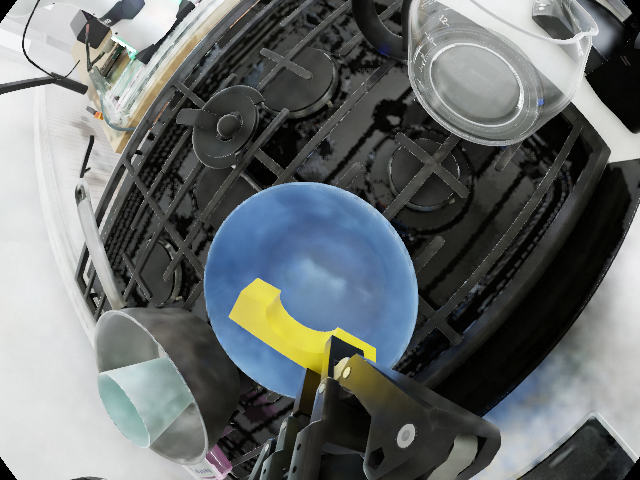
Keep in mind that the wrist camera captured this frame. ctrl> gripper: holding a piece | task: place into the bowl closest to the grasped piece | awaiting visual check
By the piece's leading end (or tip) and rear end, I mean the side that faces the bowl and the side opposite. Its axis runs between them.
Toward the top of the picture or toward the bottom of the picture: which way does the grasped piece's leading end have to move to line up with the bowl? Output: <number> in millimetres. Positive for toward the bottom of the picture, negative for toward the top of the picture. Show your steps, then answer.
Leading end at (309, 326), bowl at (296, 301)
Gap along the axis ≈ 14.5 mm
Pushed straight in, it lands at (315, 319)
Its miss has a component of 16.9 px toward the bottom of the picture
Scale that way ≈ 1.35 px/mm
Offset = 16.9 / 1.35 = 12.5 mm
Final answer: -12.5

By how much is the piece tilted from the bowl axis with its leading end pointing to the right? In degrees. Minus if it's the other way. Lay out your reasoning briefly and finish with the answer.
Leading end at (309, 326)
20 mm back along its center line: (301, 342)
If it were straight, that would be at (298, 336)
The difference has a component of 2.0 px to the right
At about 1.63 px/mm, that's 2.0 / 1.63 = 1.2 mm
Its rear end leans asin(1.2 / 20) = 3° that way, so its leading end points to the left
Final answer: -3

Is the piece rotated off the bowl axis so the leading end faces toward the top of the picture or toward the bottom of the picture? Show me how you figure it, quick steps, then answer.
Leading end at (309, 326)
20 mm back along its center line: (301, 342)
If it were straight, that would be at (298, 336)
The difference has a component of 5.5 px toward the bottom of the picture
At about 1.55 px/mm, that's 5.5 / 1.55 = 3.5 mm
Its rear end leans asin(3.5 / 20) = 10° that way, so its leading end points toward the top of the picture
Final answer: up

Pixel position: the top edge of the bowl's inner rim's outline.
(295, 185)

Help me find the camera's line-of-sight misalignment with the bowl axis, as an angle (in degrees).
25

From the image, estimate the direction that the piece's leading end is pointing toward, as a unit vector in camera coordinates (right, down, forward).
[0.20, -0.19, 0.96]

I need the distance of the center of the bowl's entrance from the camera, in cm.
19.1 cm

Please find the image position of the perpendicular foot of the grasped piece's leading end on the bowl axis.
(288, 306)
